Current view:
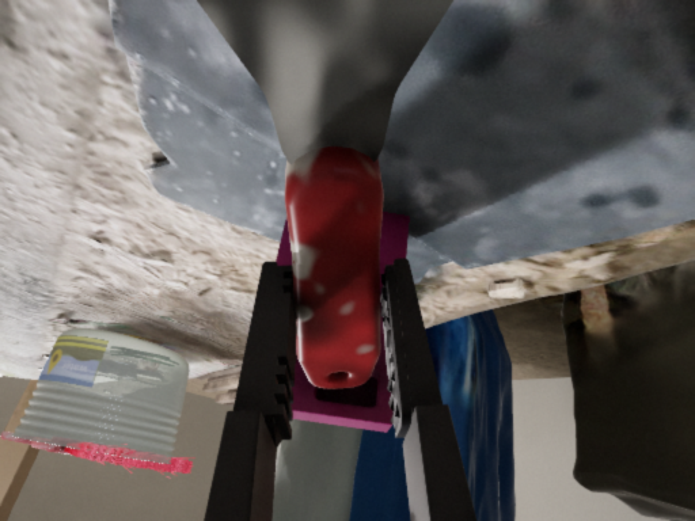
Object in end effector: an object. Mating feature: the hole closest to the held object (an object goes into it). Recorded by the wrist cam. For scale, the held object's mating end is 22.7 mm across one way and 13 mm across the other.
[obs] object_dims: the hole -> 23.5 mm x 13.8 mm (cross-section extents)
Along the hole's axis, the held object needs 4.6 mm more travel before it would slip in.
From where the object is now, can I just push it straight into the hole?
Not yet. Swing the object's tail end 9° down in the image, pivoting on its leading end. Twist it 11° clockwise, as seen from its tail end. Move the object 3.0 mm right and 3.2 mm down in the image. Then slide it straight in.

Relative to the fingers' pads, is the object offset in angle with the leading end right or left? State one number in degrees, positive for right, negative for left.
0
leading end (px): (339,373)
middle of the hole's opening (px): (347,384)
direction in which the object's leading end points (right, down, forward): [0.00, 0.60, 0.80]
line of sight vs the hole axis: 11°
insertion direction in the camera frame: [-0.01, 0.46, 0.89]
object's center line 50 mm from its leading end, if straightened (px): (336,328)
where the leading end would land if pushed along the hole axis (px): (339,375)
